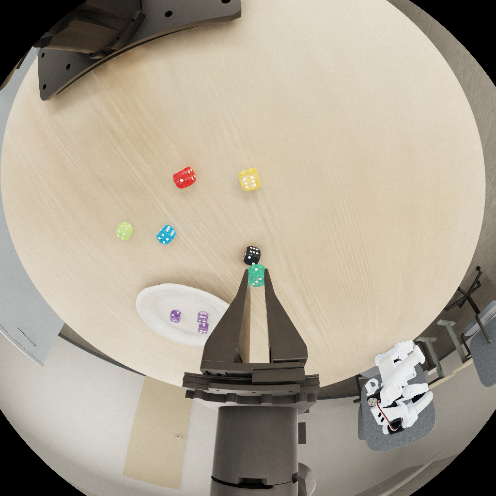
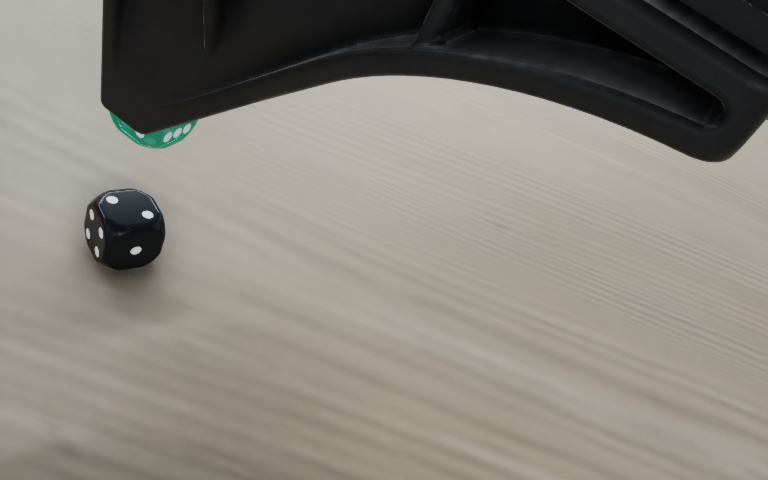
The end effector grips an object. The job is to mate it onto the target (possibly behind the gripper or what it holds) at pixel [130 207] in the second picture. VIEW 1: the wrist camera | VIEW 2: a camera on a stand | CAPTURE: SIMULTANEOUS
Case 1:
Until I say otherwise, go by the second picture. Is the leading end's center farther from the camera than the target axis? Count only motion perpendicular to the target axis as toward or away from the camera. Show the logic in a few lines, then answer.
The second picture: leading end at (149, 129), target at (130, 207)
The first picture: leading end at (257, 269), target at (251, 260)
Let g be the gap along the axis, d the offset away from the second picture's camera, and s the offset to the right in the second picture
s ≈ 0.3 mm
In the second picture it looks 17.6 mm out along the axis: 0.75 g + 0.66 d = 17.6
In the first picture it looks 7.5 mm out along the axis: 0.64 g - 0.53 d + 0.55 s = 7.5
Solving: g = 17.3 mm, d = 7.0 mm
So: Yes
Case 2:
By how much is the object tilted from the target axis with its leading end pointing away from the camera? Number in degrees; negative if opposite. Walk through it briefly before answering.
If it were straight, the object would be seen about 55° from end-on
It's seen about 54° from end-on
Its back end leans 55 - 54 = 1° closer to the camera, so its leading end points farther from the camera
So: +1
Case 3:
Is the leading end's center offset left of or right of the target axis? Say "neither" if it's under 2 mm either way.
neither
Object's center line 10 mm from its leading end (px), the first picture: (256, 278)
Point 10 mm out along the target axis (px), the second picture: (137, 173)
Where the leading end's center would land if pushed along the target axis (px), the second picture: (135, 188)
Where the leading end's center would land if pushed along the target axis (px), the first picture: (257, 257)
